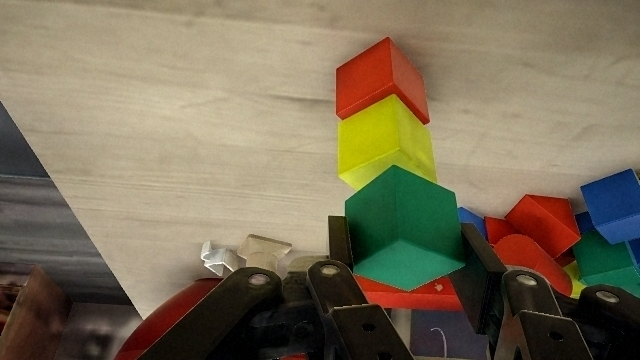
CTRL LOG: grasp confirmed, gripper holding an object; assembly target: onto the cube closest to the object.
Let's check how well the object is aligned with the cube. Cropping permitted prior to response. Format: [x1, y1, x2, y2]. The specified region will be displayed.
[290, 130, 500, 340]
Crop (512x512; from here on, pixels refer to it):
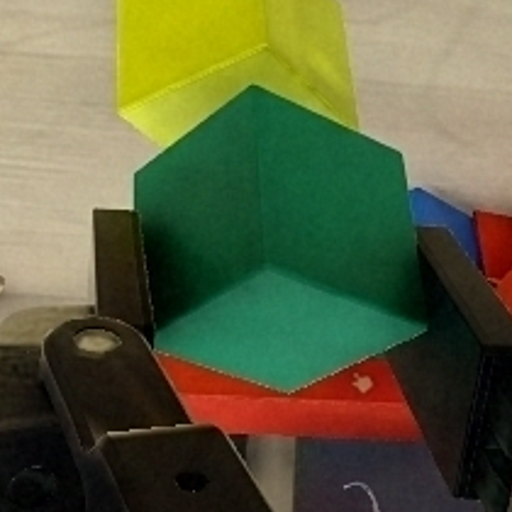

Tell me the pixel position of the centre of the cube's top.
(239, 125)

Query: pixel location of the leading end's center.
(264, 161)

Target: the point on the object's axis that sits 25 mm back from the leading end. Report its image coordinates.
(276, 310)

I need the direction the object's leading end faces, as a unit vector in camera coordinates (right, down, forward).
[0.03, -0.81, 0.59]

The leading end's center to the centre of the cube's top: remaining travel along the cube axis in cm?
1.1 cm

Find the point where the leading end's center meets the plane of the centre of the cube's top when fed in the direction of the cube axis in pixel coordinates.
(259, 101)

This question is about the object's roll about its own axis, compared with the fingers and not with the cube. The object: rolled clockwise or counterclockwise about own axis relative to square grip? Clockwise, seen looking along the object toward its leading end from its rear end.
clockwise

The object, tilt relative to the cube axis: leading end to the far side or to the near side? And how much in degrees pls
0 deg

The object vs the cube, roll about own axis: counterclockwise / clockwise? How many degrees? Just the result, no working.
counterclockwise, 17 deg

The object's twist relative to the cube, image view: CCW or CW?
CCW

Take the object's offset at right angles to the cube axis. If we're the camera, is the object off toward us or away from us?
toward us

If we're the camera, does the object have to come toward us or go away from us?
away from us

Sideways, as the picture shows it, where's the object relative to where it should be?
Too far right

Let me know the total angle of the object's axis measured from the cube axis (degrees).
1 deg
